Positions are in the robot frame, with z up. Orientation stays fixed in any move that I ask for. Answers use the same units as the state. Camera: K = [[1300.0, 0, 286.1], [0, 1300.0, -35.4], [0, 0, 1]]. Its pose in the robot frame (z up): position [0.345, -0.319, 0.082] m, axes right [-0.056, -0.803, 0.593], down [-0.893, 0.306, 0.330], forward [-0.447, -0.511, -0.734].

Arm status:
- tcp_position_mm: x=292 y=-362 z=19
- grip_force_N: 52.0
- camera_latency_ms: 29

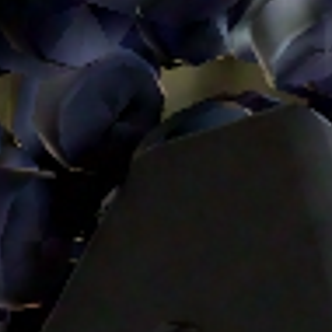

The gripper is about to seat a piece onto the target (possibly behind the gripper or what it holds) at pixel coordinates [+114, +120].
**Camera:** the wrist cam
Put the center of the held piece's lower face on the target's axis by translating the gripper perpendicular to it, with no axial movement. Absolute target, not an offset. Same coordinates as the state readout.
x=295 y=-360 z=19
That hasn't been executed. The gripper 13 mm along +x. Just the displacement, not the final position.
x=13 y=0 z=0
